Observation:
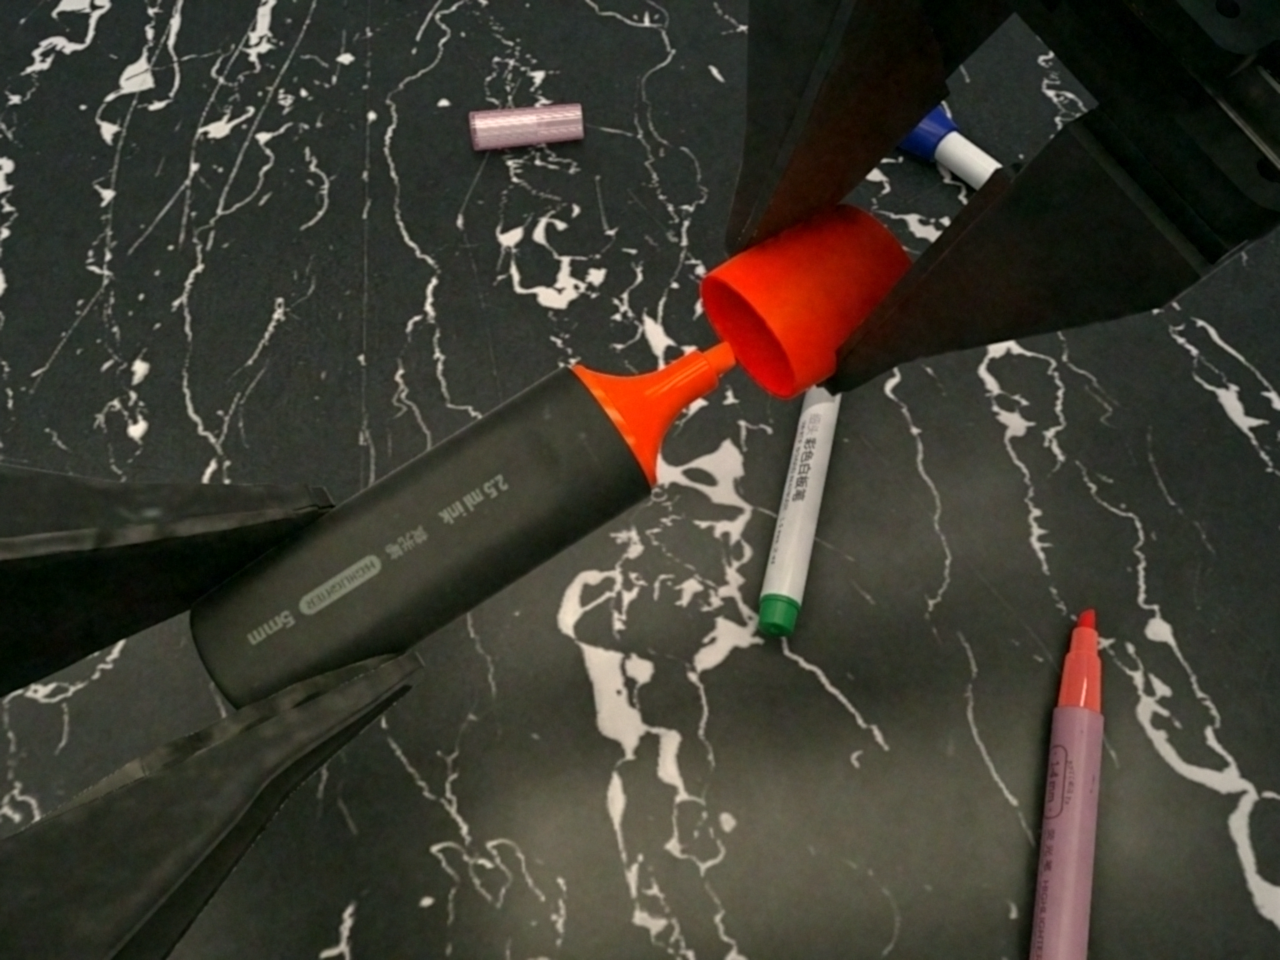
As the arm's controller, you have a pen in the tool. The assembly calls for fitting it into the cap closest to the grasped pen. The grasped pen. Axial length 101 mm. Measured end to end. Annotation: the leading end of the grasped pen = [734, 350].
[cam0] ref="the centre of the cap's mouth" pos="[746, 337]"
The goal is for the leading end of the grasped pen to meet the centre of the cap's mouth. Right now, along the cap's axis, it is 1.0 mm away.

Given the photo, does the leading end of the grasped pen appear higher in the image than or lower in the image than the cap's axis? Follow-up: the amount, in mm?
Lower, 0.7 mm
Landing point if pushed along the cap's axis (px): [738, 347]
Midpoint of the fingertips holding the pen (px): [363, 572]
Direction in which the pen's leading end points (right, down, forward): [0.82, -0.53, 0.19]
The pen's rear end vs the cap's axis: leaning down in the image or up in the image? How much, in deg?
Down, 1°
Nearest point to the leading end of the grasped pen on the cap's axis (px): [742, 340]
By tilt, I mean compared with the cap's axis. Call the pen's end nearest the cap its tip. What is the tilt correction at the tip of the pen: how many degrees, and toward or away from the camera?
7° away from the camera
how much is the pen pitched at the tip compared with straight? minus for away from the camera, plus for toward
+7°
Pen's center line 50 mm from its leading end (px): [495, 500]
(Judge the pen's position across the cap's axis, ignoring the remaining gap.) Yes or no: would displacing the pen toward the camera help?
Yes
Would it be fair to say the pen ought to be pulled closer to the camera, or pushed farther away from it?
pulled
